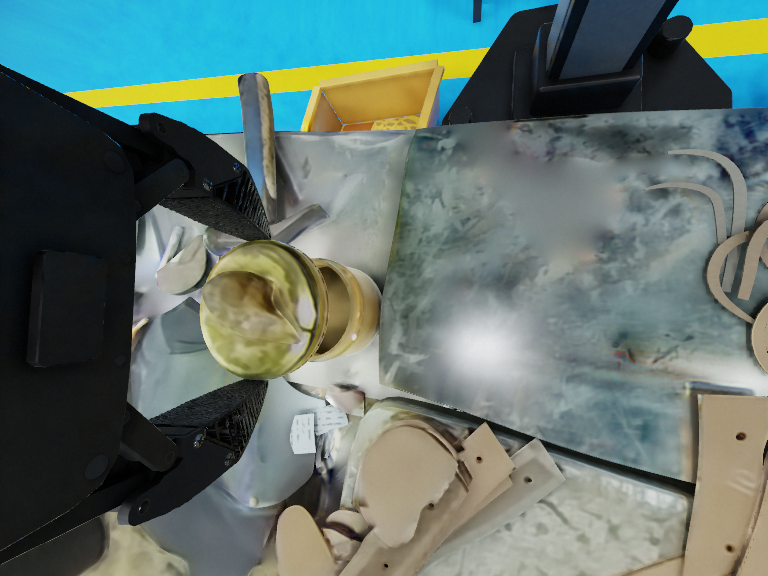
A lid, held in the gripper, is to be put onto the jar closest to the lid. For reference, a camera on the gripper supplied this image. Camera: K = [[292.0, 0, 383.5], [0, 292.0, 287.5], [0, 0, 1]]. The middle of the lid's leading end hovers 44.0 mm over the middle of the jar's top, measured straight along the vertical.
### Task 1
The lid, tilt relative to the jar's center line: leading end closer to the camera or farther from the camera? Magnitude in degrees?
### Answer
farther, 1°
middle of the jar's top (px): (304, 308)
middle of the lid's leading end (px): (267, 308)
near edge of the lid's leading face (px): (329, 310)
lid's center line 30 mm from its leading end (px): (230, 308)
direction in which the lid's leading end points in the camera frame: [0.25, 0.07, 0.96]
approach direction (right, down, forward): [0.27, 0.09, 0.96]
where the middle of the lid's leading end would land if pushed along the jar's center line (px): (304, 309)
